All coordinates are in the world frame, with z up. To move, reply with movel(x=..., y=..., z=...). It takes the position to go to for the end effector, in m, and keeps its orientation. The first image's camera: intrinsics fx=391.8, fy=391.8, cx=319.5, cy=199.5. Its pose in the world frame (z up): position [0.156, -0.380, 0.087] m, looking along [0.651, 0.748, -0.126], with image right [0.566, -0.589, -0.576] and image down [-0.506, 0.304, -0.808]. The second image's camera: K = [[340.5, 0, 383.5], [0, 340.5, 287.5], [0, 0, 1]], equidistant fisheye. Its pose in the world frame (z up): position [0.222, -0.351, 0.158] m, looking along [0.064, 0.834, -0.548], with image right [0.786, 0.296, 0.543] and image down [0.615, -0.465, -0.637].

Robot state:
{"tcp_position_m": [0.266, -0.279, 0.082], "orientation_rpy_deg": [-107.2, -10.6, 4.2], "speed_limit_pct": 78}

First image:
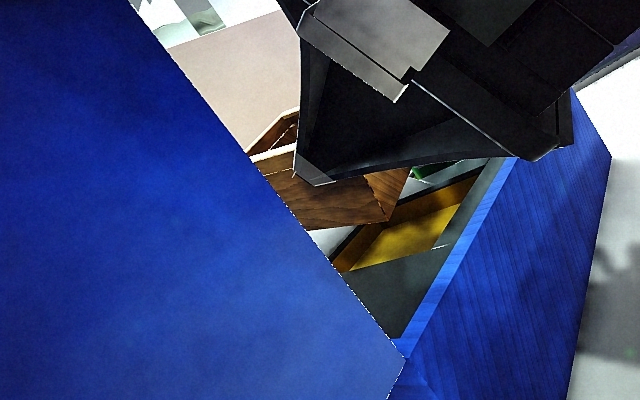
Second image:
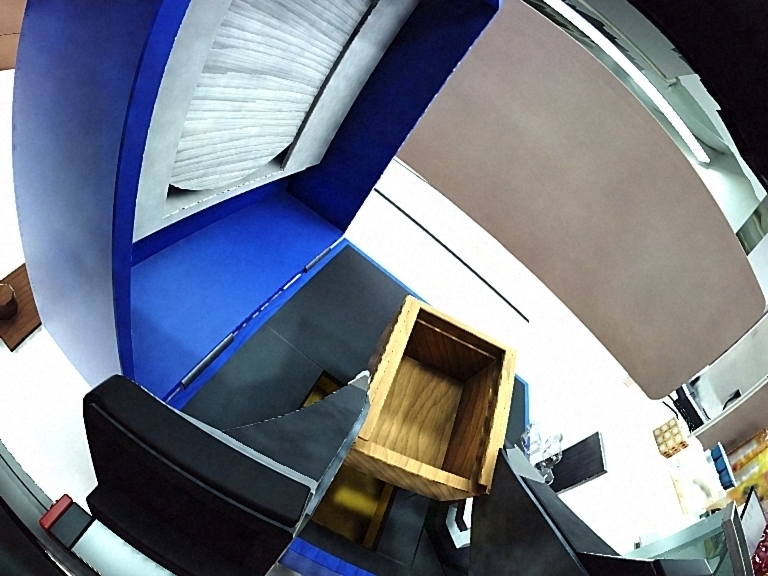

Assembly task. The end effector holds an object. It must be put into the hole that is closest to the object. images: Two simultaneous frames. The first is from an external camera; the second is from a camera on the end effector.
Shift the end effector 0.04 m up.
movel(x=0.266, y=-0.279, z=0.122)
